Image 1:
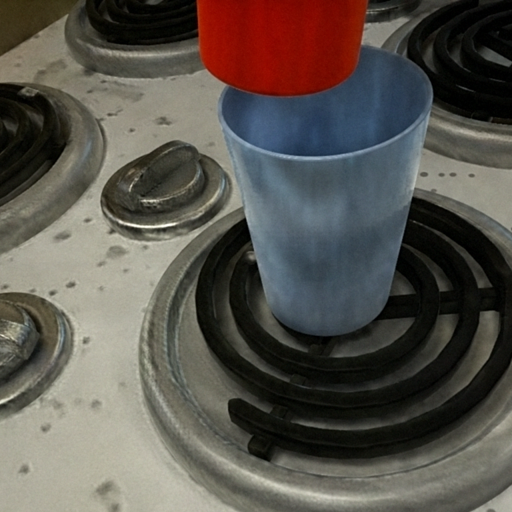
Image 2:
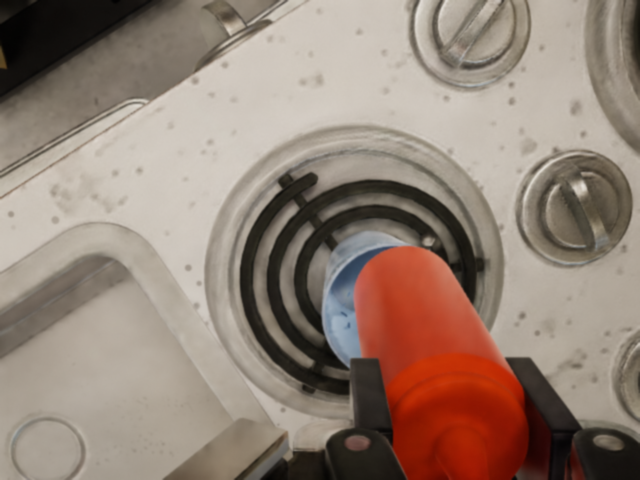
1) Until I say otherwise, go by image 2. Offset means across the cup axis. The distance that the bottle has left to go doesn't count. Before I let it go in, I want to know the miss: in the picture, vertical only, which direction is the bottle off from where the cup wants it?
Up

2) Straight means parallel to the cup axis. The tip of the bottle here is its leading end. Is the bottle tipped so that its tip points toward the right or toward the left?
Its tip points toward the right.

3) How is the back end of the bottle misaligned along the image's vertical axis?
Tilted down

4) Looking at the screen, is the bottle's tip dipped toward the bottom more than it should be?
No

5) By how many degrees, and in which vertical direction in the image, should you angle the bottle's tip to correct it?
8° down

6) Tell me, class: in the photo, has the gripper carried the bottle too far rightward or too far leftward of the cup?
It has carried it too far rightward.
